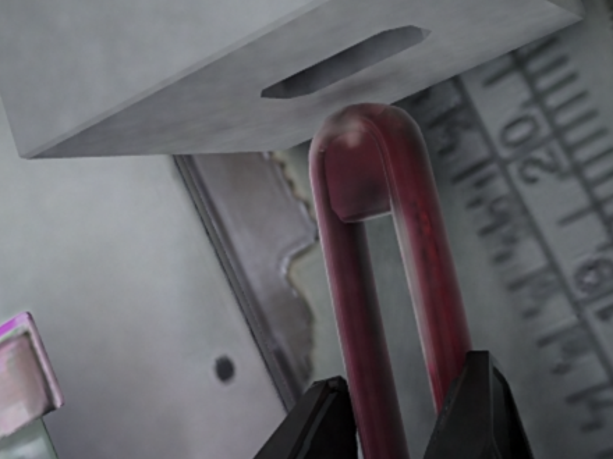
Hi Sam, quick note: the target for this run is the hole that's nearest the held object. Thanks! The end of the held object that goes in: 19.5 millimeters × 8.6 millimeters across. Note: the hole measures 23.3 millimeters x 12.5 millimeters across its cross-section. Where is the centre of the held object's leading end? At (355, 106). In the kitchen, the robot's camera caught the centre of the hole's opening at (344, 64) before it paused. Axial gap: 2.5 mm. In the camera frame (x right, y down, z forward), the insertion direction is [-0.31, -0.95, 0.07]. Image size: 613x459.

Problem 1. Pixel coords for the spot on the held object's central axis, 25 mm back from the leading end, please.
(388, 271)
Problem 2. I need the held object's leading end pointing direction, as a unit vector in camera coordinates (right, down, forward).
[-0.19, -0.98, 0.07]
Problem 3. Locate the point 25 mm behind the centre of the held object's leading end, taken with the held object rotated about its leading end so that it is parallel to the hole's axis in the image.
(409, 266)
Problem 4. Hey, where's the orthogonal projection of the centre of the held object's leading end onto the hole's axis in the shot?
(350, 82)
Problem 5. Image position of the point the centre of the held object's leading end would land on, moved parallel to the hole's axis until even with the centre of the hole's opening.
(350, 91)
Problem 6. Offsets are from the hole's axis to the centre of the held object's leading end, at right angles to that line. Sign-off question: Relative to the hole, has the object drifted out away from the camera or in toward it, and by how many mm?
Out away from the camera, 16 mm
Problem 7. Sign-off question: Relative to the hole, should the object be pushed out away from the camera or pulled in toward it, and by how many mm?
In toward the camera, 16 mm
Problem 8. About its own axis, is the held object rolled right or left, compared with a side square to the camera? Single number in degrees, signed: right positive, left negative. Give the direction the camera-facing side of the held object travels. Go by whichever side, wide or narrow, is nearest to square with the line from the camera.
-35
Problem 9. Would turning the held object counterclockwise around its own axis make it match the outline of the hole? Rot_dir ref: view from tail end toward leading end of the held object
No
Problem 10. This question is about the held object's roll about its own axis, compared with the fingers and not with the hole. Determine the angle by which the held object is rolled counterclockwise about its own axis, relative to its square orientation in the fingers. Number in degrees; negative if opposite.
6
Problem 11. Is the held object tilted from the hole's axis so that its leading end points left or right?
Right
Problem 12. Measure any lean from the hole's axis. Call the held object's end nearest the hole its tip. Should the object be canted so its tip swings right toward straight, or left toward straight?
Left
